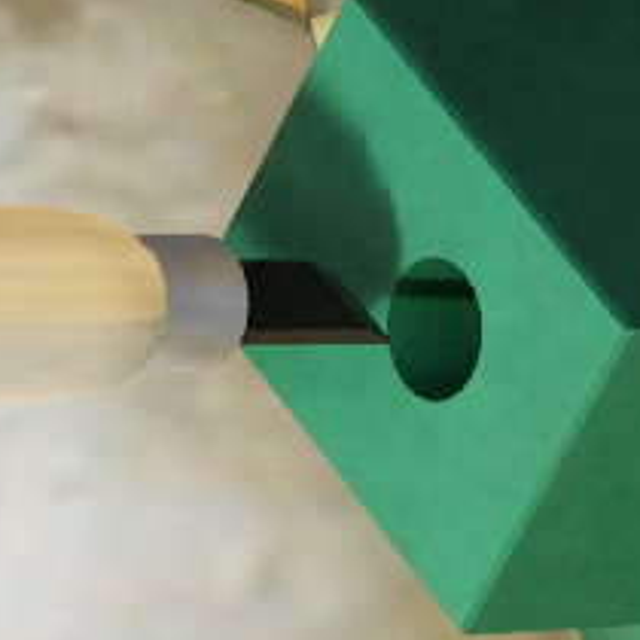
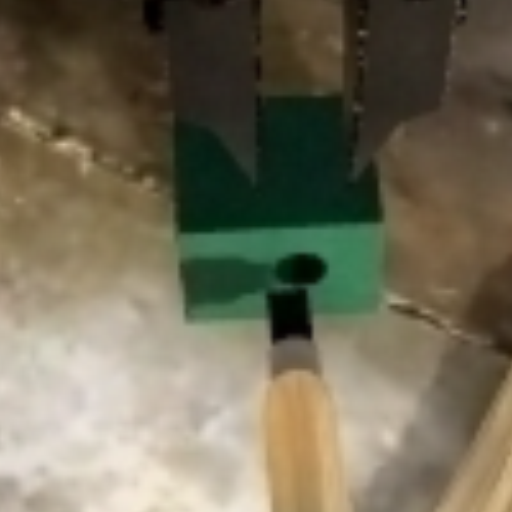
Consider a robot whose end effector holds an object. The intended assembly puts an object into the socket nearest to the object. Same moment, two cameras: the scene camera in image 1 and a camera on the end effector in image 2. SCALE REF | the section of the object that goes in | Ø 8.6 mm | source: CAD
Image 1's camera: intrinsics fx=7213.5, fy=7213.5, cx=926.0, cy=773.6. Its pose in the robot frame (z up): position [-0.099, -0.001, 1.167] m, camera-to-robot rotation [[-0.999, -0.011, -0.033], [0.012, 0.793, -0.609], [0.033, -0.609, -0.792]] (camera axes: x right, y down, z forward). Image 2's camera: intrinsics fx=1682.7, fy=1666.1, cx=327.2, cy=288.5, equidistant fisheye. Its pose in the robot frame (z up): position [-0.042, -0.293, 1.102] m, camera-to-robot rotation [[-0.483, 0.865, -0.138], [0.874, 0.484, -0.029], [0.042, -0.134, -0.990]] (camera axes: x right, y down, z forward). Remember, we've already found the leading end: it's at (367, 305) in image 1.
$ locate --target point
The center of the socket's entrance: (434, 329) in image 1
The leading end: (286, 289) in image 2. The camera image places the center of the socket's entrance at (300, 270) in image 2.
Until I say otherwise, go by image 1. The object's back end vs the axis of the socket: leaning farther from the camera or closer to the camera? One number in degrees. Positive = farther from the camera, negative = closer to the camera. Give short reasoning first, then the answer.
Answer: Leading end at (367, 305)
20 mm back along its center line: (128, 307)
If it were straight, that would be at (121, 309)
The difference has a component of 7.1 px closer to the camera
At about 10.07 px/mm, that's 7.1 / 10.07 = 0.7 mm
Its back end leans asin(0.7 / 20) = 2° that way, so its leading end points farther from the camera
Final answer: -2
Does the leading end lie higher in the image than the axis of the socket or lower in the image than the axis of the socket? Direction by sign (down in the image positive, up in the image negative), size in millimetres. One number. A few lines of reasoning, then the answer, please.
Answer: Leading end at (367, 305), socket at (434, 329)
Gap along the axis ≈ 3.9 mm
Pushed straight in, it lands at (413, 304)
Its miss has a component of 25.0 px up in the image
Scale that way ≈ 15.57 px/mm
Offset = 25.0 / 15.57 = 1.6 mm
Final answer: -1.6
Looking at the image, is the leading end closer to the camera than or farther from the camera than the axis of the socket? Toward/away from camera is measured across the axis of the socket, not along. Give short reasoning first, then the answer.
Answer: Image 1: leading end at (367, 305), socket at (434, 329)
Image 2: leading end at (286, 289), socket at (300, 270)
Let g be the gap along the axis, d the offset away from image 1's camera, and s the offset downward in image 1
s ≈ -1.6 mm
In image 1 it looks 4.3 mm out along the axis: 0.76 g + 0.65 d = 4.3
In image 2 it looks -2.6 mm across the axis (right is positive): -0.79 d + 0.62 s = -2.6
Solving: g = 3.9 mm, d = 2.0 mm
Final answer: farther
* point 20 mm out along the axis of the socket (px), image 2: (308, 364)
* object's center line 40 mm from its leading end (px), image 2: (307, 485)
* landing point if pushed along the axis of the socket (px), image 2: (285, 271)
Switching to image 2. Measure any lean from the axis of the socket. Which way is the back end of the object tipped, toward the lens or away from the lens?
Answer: Toward the lens
